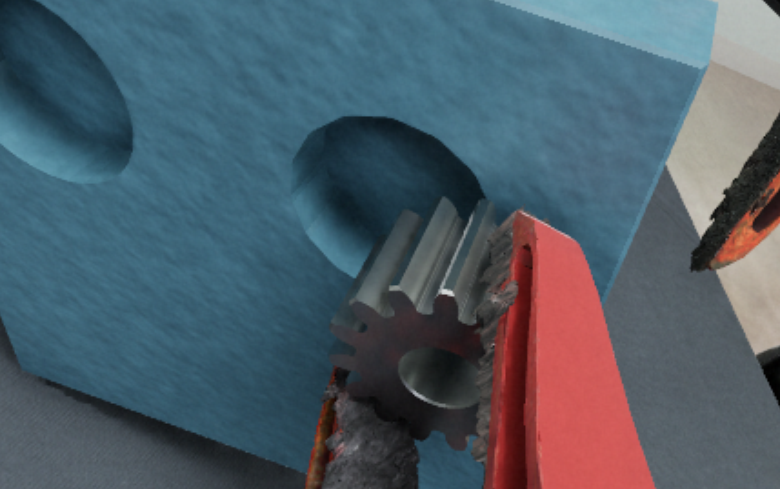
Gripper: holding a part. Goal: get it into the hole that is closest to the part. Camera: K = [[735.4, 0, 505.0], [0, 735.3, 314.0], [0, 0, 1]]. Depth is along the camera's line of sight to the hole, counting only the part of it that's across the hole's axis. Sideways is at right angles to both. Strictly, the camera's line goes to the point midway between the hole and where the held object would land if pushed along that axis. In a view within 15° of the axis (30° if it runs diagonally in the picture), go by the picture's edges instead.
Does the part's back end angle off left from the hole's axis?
No

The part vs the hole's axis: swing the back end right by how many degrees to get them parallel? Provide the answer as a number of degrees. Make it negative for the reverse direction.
-3

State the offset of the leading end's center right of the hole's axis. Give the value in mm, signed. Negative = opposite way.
22

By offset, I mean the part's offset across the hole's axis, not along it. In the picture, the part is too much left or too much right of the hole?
Too much right

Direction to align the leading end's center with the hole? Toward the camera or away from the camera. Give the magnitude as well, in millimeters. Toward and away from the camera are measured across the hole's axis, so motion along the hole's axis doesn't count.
0 mm

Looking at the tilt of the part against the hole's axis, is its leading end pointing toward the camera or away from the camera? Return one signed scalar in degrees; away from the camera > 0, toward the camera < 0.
-1

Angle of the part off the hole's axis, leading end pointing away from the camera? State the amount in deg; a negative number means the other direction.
-1

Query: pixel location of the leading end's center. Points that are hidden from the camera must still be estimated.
(477, 284)

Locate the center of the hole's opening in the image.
(390, 215)

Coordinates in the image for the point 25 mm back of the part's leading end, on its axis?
(441, 378)

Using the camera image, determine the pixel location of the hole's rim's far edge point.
(359, 282)

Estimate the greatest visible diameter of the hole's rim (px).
221 px

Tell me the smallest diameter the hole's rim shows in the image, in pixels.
162 px

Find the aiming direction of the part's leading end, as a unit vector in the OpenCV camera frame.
[0.22, -0.68, 0.70]

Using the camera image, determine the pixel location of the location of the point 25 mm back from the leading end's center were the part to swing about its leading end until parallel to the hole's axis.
(436, 373)

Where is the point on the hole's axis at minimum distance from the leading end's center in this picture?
(381, 229)

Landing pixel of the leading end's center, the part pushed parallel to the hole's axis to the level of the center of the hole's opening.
(484, 269)
